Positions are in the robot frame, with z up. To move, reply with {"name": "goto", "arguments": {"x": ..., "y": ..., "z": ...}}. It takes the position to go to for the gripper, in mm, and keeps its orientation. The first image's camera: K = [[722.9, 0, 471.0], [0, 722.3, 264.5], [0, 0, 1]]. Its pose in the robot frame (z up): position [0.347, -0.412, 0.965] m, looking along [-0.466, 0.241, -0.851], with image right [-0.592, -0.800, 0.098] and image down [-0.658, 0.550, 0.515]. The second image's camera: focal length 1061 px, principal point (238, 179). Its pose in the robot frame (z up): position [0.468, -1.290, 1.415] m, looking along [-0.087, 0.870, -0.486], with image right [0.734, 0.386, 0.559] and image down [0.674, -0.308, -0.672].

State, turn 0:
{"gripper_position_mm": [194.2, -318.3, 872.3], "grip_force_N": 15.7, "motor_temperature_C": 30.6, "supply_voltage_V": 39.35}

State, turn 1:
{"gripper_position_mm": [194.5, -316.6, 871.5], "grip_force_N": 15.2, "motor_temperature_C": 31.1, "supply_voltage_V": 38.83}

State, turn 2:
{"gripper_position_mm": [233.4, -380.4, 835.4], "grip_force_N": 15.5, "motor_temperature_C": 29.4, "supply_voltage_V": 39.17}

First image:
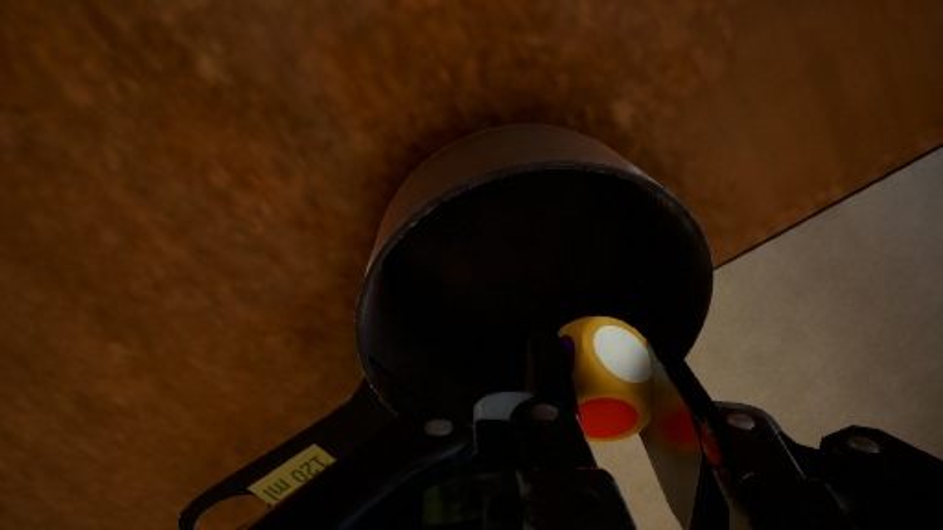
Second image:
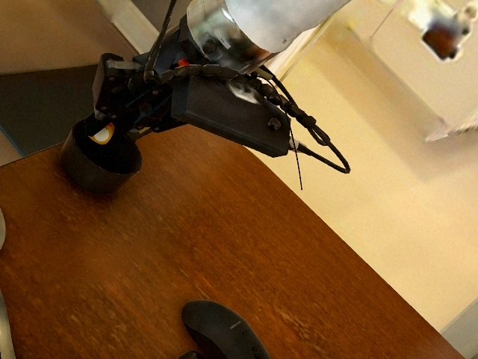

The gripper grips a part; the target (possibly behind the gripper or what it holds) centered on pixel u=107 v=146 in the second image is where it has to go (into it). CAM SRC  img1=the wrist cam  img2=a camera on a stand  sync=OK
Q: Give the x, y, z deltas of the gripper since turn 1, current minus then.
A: [38.9, -63.8, -36.1]
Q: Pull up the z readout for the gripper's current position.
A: 835.4 mm
